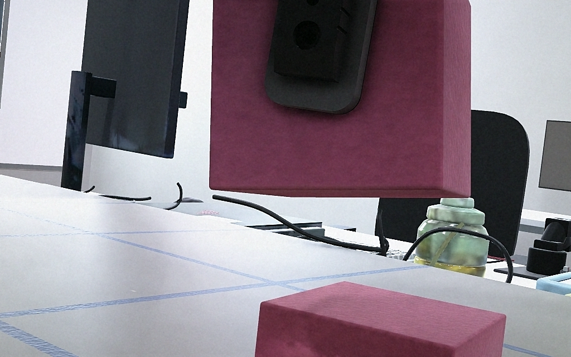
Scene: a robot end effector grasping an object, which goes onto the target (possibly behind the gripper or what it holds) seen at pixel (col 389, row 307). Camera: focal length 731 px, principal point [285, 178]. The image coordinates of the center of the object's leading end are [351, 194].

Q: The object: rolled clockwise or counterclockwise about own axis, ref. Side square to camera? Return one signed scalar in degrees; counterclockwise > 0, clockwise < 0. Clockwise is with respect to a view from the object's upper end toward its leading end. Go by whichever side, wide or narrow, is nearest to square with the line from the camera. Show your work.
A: Across its leading end, its midline runs from [253, 194] to [458, 194]
Square to the camera, that would run from [246, 193] to [458, 195]
So it's rolled about 15° clockwise
Final answer: -15
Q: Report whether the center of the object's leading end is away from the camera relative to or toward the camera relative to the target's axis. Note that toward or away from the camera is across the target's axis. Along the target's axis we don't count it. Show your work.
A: Leading end at [351, 194], target at [389, 307]
Gap along the axis ≈ 35.1 mm
Pushed straight on, it lands at [336, 322]
Its miss has a component of 21.3 px toward the camera
Scale that way ≈ 0.75 px/mm
Offset = 21.3 / 0.75 = 28.4 mm
Final answer: toward
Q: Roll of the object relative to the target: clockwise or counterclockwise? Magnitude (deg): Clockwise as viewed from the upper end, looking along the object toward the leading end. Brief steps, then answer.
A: Across its leading end, its midline runs from [253, 194] to [458, 194]
Matched to the target, that would run from [260, 194] to [455, 194]
So it's rolled about 9° counterclockwise
Final answer: 9 degrees counterclockwise
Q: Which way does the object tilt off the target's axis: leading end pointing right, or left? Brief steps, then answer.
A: Leading end at [351, 194]
20 mm back along its center line: [351, 120]
If it were straight, that would be at [359, 120]
The difference has a component of 7.8 px left
At about 3.71 px/mm, that's 7.8 / 3.71 = 2.1 mm
Its upper end leans asin(2.1 / 20) = 6° that way, so its leading end points right
Final answer: right
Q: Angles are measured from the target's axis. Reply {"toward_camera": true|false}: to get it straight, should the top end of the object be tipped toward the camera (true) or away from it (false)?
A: {"toward_camera": true}
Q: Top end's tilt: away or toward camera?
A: away
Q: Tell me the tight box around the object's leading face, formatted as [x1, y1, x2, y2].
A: [207, 189, 471, 198]
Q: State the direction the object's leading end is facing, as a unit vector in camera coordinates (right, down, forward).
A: [-0.02, 1.00, -0.05]
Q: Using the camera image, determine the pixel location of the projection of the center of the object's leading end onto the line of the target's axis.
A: [402, 195]
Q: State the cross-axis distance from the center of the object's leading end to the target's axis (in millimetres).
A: 31.9
